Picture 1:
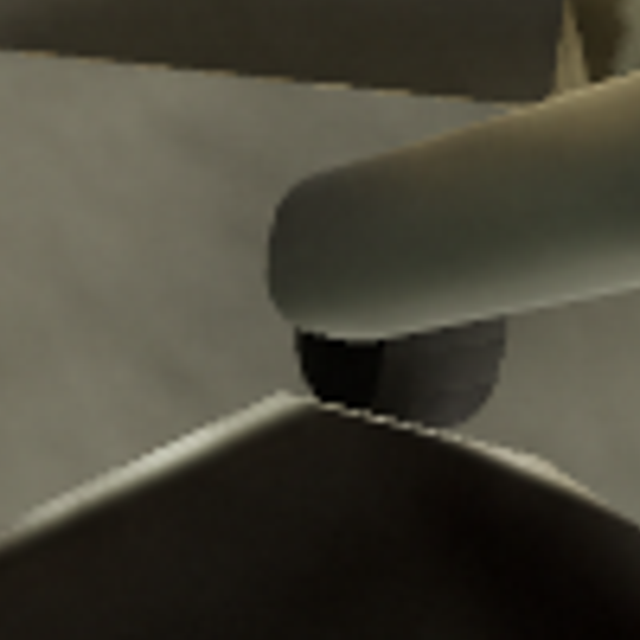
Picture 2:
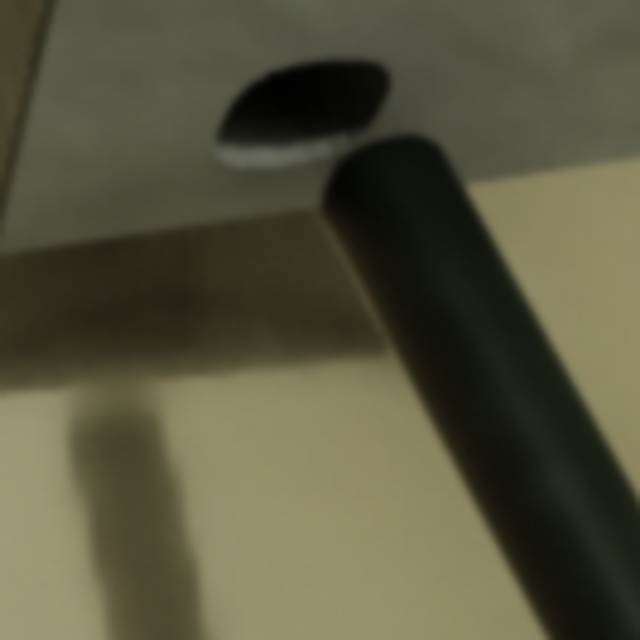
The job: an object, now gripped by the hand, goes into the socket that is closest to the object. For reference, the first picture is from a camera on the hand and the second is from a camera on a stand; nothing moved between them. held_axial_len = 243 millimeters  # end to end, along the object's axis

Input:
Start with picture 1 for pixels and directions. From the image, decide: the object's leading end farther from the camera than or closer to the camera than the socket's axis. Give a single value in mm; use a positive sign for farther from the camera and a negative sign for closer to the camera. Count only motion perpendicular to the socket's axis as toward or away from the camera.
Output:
-3.3
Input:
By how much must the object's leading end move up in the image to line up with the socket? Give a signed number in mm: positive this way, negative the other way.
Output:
-3.3
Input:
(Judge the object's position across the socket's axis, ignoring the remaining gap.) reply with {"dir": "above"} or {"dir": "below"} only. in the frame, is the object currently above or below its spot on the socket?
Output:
{"dir": "above"}
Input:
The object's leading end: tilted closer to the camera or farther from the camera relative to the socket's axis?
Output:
Farther
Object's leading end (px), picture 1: [341, 258]
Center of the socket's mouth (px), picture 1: [403, 319]
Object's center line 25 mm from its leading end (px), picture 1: [470, 224]
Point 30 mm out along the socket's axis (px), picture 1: [633, 277]
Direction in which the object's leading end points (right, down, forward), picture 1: [-0.23, 0.16, 0.96]
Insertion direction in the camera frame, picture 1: [-0.32, 0.17, 0.93]
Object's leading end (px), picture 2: [371, 164]
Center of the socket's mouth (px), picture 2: [302, 114]
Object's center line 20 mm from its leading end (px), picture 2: [523, 441]
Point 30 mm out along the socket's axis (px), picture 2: [482, 563]
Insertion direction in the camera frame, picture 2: [-0.31, -0.83, 0.47]
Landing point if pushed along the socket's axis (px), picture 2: [356, 129]
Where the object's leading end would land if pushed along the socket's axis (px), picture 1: [323, 262]
